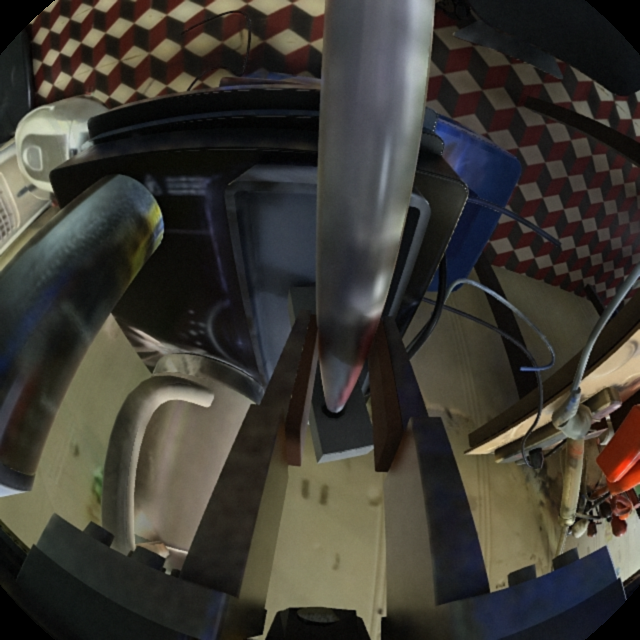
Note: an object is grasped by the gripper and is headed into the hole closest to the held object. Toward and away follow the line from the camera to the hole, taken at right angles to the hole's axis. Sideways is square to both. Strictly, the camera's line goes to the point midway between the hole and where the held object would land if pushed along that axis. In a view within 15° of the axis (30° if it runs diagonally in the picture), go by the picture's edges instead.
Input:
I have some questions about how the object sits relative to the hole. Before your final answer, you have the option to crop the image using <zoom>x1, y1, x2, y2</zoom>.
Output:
<zoom>300, 340, 400, 440</zoom>
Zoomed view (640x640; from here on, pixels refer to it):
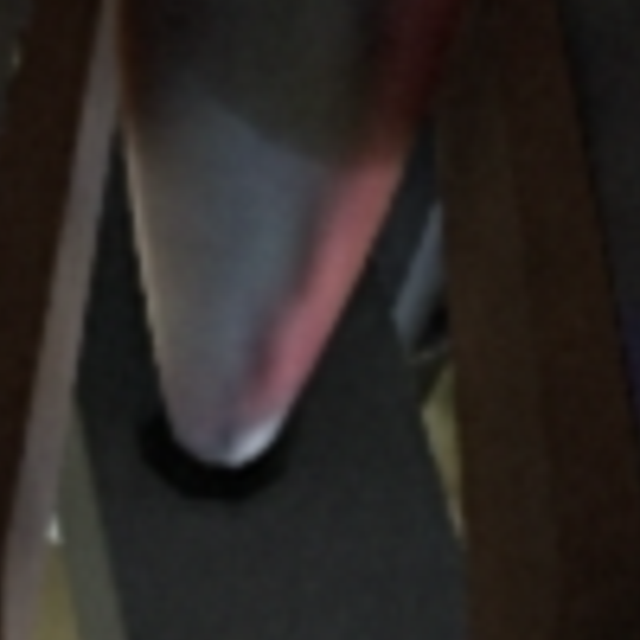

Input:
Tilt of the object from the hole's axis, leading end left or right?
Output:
Right

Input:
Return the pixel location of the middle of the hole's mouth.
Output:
x=216, y=421

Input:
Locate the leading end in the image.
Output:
x=223, y=412

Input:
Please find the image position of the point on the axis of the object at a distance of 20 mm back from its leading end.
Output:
x=247, y=264

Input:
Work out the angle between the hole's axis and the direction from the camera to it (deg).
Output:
25

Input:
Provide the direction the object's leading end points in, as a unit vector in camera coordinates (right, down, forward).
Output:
[-0.03, 0.69, 0.73]

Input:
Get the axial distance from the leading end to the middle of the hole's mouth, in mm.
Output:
3.0

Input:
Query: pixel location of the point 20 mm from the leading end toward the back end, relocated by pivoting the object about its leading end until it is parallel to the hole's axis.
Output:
x=285, y=281
